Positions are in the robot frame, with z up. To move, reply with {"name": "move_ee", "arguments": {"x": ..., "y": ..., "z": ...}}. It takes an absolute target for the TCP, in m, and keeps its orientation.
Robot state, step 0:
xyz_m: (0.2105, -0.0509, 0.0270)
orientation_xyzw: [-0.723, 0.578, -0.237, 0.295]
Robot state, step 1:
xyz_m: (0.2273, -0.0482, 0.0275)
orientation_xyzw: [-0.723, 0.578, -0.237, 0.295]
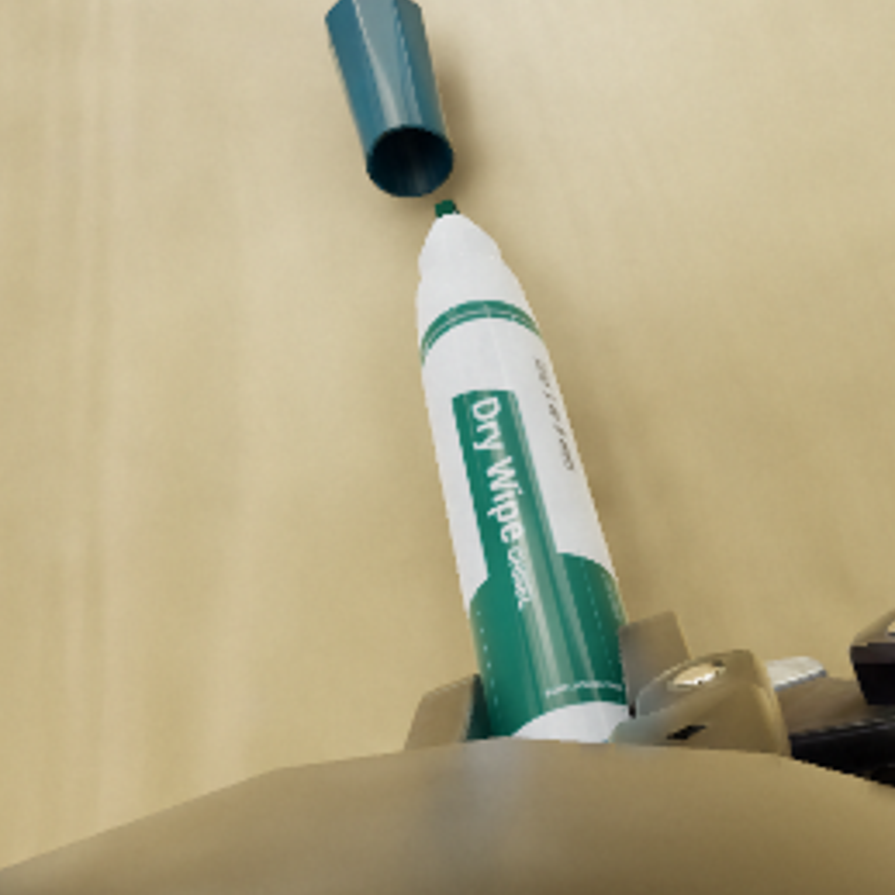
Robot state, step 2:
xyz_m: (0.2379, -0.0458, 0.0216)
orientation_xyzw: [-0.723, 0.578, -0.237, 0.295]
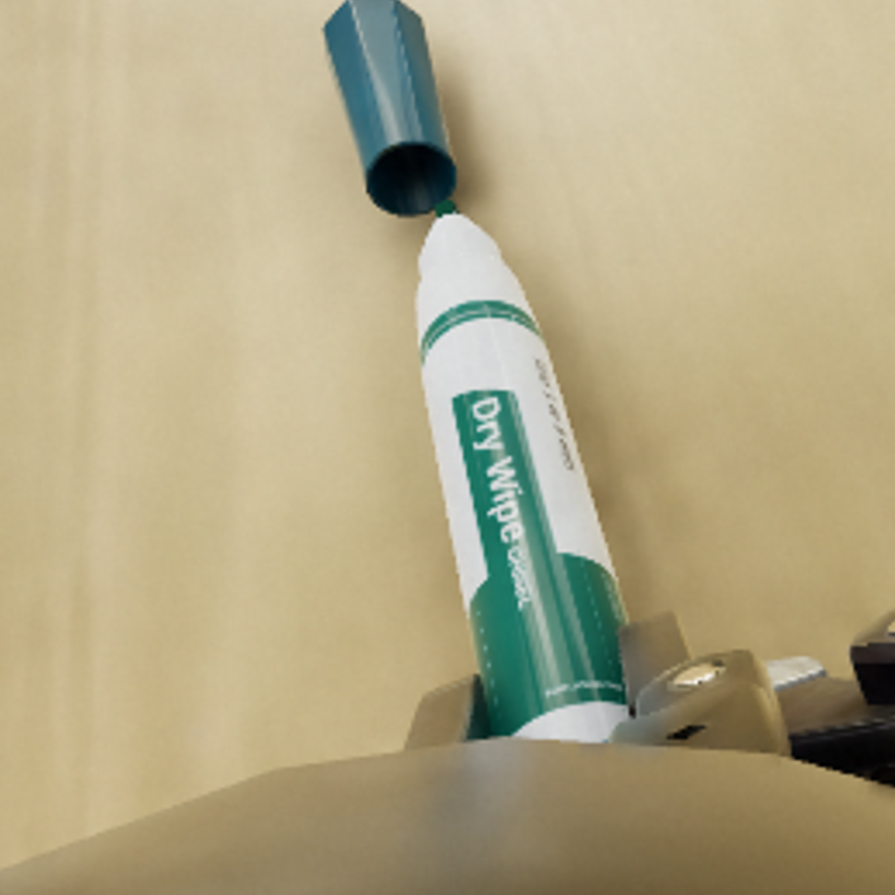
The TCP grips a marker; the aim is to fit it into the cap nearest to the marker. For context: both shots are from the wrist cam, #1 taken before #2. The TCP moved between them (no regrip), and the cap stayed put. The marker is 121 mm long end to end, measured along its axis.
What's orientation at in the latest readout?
[-0.723, 0.578, -0.237, 0.295]

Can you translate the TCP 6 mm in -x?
{"name": "move_ee", "arguments": {"x": 0.2319, "y": -0.0458, "z": 0.0216}}
